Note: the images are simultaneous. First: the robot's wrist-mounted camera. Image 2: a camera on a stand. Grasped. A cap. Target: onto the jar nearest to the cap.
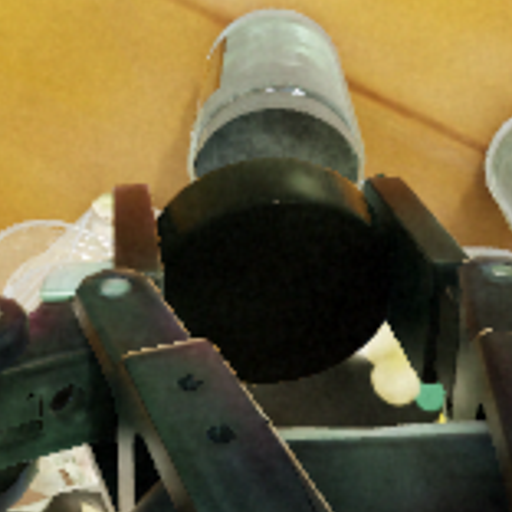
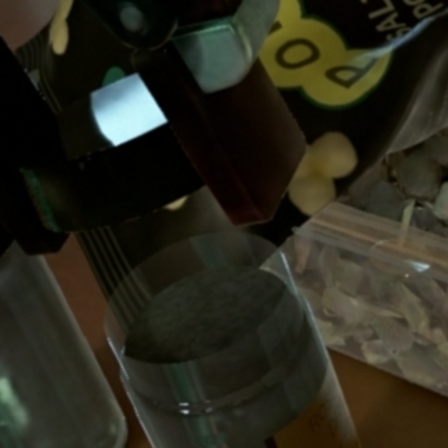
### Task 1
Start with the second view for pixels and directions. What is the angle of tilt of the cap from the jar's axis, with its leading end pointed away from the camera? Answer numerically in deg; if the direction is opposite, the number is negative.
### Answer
-14.9
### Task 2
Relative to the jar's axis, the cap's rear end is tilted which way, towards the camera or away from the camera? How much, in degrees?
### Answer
Away, 14.9°
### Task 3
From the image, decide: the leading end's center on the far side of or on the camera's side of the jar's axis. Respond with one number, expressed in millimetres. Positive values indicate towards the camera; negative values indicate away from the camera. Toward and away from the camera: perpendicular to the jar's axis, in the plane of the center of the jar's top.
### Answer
+3.4
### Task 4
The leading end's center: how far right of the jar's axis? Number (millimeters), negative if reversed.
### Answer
+1.4
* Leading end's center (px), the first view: (262, 252)
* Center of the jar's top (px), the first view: (276, 174)
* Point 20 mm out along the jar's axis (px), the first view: (277, 213)
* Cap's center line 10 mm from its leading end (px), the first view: (270, 289)
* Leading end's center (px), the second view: (150, 172)
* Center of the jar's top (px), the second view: (207, 325)
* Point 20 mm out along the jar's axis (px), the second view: (175, 251)
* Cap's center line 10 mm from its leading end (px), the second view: (129, 123)
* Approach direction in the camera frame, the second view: [0.31, 0.70, 0.65]
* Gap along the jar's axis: 40.8 mm
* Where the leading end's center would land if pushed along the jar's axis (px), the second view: (217, 331)
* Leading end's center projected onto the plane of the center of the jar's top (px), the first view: (262, 167)
